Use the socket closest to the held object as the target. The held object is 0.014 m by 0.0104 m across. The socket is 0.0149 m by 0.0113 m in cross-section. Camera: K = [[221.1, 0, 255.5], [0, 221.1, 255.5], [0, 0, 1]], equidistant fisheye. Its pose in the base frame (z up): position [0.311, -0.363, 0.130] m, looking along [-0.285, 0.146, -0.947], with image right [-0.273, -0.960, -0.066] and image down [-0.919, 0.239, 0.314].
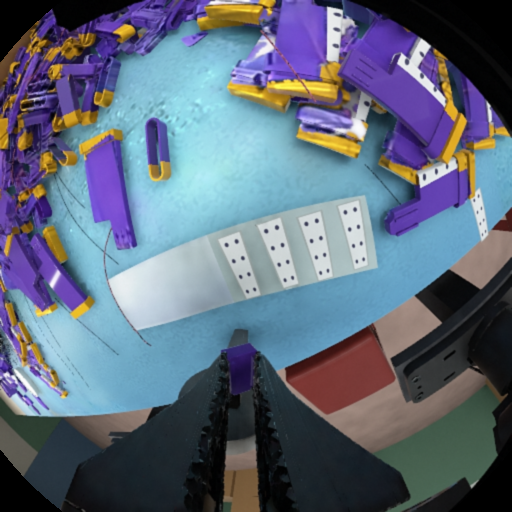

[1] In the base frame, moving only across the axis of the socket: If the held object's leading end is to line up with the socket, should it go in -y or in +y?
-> +y
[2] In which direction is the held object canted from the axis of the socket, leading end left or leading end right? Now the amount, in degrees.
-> Left, 1°
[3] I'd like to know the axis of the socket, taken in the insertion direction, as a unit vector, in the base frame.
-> [-0.95, 0.31, 0.00]
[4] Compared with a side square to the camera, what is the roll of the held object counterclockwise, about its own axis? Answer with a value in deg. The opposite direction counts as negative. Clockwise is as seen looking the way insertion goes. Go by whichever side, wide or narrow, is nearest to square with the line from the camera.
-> 25
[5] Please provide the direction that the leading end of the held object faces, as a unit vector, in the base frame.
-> [-0.95, 0.30, 0.09]
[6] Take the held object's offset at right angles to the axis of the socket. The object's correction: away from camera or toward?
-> Away from the camera.
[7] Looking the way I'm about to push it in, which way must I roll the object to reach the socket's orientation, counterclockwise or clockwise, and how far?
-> Clockwise, 33°.
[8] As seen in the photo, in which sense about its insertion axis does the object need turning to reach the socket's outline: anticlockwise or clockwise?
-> clockwise
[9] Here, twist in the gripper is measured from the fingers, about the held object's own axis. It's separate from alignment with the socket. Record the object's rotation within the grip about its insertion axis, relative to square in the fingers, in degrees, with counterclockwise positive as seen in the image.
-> +27°
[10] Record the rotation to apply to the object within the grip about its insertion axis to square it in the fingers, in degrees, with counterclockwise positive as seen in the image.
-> -27°
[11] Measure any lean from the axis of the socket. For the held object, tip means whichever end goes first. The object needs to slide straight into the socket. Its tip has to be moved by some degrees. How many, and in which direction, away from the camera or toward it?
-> 5 degrees, away from the camera.
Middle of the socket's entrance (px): [226, 398]
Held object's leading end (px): [239, 388]
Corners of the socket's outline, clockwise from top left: [214, 388], [242, 392], [239, 409], [209, 405]
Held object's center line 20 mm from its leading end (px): [238, 357]
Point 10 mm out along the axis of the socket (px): [225, 387]
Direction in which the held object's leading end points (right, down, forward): [-0.04, 0.97, 0.23]
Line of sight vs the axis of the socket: 35°
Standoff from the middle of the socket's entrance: 12.7 mm
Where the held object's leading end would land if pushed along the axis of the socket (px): [239, 402]
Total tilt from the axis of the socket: 5°
